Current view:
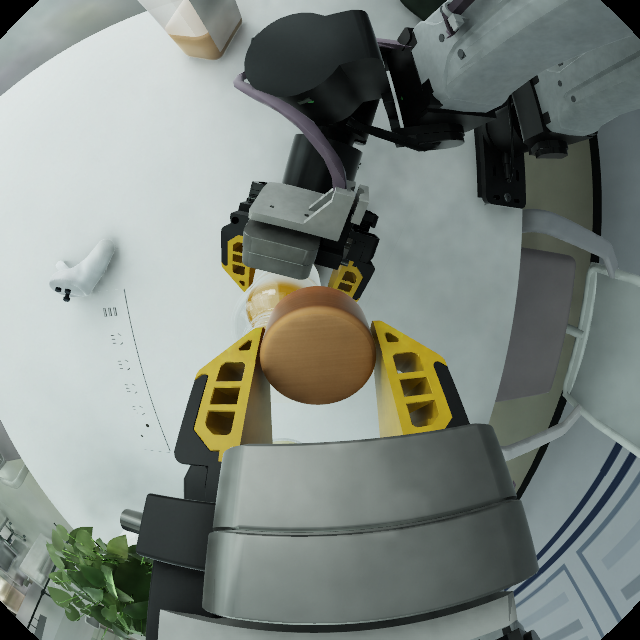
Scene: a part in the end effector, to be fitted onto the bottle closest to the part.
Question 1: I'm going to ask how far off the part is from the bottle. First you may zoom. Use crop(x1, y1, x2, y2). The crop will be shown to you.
crop(150, 180, 450, 480)
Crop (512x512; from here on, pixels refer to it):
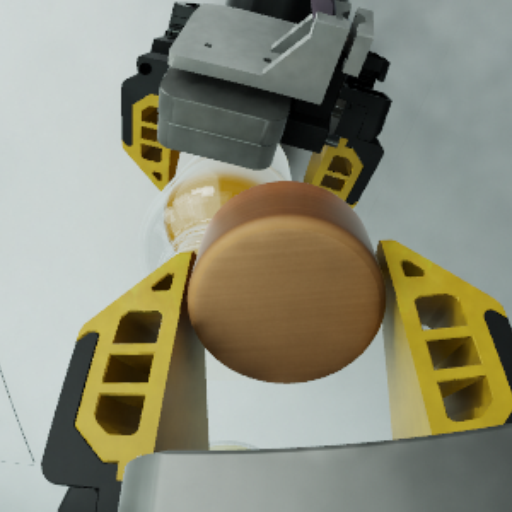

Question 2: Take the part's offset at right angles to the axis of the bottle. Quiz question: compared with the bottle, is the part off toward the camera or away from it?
Toward it

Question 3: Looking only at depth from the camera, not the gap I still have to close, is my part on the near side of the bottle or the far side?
It's on the near side.

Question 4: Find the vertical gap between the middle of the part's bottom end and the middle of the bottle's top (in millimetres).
8.8

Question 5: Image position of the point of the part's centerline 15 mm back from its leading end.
(286, 287)

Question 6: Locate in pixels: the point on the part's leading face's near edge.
(298, 179)

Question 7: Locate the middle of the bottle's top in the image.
(208, 293)

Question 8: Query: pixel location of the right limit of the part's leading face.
(368, 269)

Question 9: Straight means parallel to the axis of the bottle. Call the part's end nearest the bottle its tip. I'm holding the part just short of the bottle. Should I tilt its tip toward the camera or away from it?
Away from the camera.

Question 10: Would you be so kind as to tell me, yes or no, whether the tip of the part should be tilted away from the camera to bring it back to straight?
Yes

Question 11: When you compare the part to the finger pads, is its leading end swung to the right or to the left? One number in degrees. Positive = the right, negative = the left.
-1

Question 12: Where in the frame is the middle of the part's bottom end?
(285, 260)

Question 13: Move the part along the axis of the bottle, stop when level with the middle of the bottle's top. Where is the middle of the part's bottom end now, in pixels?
(284, 250)

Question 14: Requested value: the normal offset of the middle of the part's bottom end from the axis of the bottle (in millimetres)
28.1
